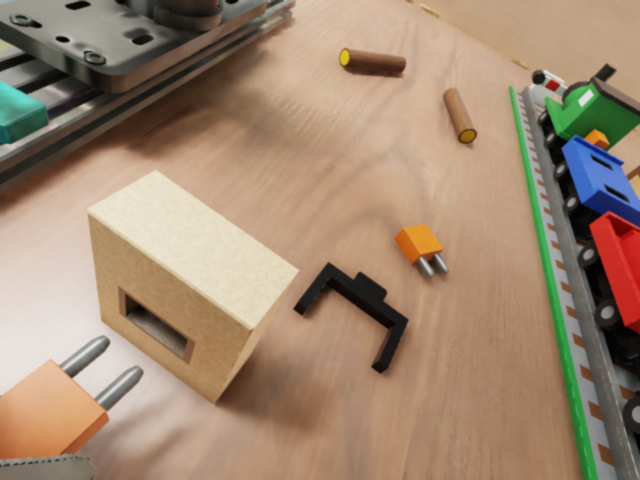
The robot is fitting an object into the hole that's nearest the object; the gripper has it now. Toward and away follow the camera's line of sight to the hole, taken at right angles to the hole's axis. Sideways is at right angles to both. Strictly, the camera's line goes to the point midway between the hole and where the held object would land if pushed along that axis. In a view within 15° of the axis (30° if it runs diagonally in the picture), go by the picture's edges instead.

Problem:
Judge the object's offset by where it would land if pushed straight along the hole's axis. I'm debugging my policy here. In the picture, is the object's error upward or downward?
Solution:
Upward
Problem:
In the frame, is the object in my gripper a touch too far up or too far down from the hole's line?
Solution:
up
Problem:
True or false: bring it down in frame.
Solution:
True
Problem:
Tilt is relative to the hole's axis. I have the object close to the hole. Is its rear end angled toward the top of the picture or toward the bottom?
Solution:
Top
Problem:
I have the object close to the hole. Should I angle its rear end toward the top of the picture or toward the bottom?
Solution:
Bottom
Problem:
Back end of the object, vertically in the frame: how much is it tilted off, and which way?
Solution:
3°, up
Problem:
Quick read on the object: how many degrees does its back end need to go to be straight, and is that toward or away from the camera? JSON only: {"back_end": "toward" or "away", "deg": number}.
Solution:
{"back_end": "toward", "deg": 5}
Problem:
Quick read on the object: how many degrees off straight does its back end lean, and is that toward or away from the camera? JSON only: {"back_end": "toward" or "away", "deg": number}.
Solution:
{"back_end": "away", "deg": 5}
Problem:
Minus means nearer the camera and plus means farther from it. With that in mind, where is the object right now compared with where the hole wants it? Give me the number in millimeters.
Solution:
-5.5 mm
